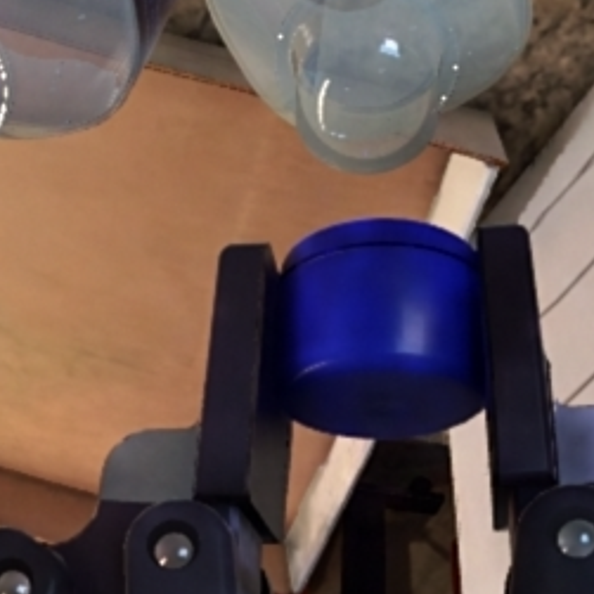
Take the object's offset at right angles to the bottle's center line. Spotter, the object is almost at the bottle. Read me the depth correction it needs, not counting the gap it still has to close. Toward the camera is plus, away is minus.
+12 mm
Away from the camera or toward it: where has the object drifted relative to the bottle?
Away from it
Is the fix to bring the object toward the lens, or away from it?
Toward the lens, 12 mm.
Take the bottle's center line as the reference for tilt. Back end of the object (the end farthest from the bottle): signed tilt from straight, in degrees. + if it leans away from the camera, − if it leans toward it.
19.2°
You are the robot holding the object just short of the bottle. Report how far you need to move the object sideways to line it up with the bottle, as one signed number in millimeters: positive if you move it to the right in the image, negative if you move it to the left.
-2 mm
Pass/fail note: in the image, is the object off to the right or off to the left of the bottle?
Off to the right
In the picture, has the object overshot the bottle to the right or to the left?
It has overshot to the right.
